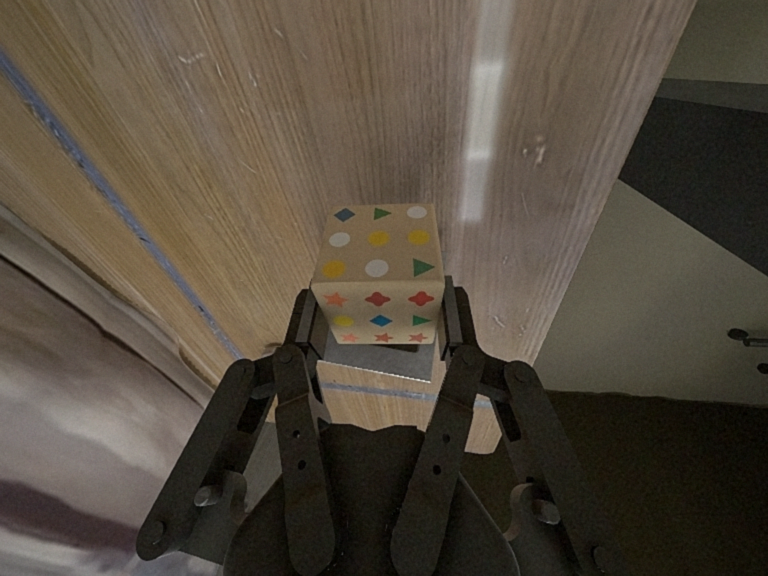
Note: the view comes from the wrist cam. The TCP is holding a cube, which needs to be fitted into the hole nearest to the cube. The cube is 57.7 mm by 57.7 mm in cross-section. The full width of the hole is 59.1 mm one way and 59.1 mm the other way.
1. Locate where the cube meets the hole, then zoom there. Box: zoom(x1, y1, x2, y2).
zoom(300, 240, 490, 430)
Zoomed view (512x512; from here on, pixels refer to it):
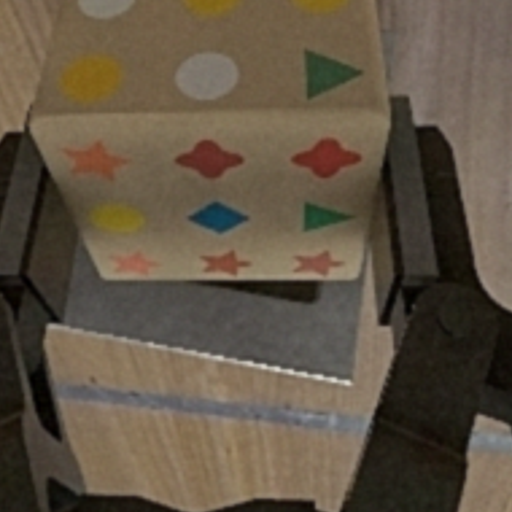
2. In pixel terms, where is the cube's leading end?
[231, 174]
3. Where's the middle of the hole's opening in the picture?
[232, 182]
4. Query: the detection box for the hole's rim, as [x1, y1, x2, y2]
[109, 68, 349, 306]
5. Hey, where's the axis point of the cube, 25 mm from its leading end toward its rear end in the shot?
[224, 110]
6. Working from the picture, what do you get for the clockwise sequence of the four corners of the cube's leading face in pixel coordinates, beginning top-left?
[130, 87], [340, 83], [358, 282], [101, 282]
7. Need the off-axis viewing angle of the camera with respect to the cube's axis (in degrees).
34
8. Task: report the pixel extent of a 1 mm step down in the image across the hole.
3.5
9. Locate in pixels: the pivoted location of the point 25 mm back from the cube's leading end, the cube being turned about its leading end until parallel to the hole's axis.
[229, 152]
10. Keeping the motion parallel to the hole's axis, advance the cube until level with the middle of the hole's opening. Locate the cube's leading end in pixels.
[233, 192]
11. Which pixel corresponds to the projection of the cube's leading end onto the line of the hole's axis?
[230, 162]
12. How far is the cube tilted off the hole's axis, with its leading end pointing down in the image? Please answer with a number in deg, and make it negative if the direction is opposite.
23
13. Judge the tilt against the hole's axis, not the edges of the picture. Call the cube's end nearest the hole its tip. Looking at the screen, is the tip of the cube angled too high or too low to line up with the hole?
Too low
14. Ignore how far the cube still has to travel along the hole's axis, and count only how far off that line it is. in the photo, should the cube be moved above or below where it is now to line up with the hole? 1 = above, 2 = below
1
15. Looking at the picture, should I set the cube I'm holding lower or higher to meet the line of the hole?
higher
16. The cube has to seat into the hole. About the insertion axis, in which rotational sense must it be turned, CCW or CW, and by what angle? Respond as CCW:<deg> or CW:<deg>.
CW:10
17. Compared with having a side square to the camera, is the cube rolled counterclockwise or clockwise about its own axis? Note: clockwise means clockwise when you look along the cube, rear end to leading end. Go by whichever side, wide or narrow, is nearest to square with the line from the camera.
Clockwise
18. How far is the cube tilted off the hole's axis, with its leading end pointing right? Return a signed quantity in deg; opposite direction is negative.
3
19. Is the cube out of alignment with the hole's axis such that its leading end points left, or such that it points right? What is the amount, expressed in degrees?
3° right
